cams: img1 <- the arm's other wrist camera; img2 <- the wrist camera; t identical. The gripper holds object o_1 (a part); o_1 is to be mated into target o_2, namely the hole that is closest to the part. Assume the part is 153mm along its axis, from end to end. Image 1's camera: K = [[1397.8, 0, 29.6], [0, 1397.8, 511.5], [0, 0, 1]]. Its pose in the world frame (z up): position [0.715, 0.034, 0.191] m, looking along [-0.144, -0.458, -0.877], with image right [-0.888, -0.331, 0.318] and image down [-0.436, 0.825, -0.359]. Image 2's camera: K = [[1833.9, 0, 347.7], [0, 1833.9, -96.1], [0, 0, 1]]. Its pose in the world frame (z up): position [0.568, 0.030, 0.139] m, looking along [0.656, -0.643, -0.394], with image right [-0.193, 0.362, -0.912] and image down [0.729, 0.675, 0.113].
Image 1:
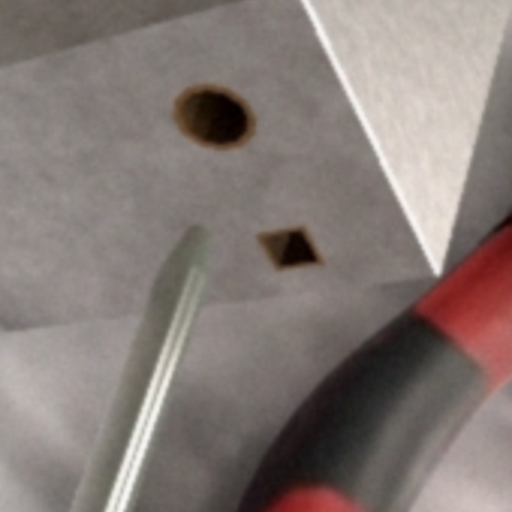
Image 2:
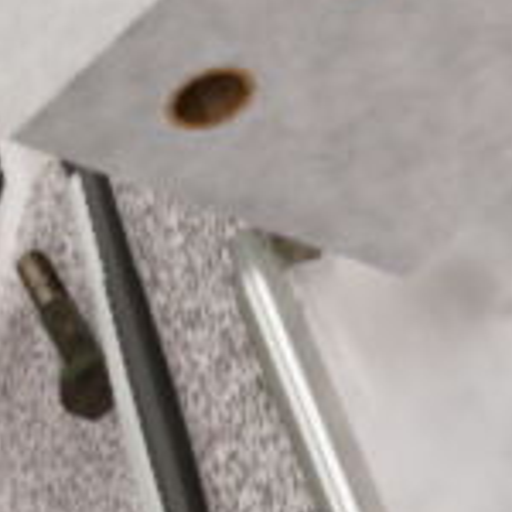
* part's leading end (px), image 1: (198, 233)
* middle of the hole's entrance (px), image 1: (214, 118)
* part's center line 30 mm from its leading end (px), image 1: (107, 492)
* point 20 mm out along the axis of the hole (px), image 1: (158, 262)
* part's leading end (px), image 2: (241, 240)
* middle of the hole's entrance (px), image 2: (211, 98)
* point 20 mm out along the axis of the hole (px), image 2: (284, 272)
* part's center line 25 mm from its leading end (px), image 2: (347, 498)
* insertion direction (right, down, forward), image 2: [-0.36, -0.67, 0.64]
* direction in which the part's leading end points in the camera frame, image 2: [-0.36, -0.66, 0.66]
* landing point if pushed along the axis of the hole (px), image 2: (179, 89)
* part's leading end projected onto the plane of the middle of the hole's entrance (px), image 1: (245, 107)

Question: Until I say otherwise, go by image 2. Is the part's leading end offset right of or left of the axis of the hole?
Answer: left

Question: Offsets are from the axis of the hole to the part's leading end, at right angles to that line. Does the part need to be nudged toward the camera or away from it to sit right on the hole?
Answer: Away from it

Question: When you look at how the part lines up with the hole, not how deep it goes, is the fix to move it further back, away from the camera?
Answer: Yes
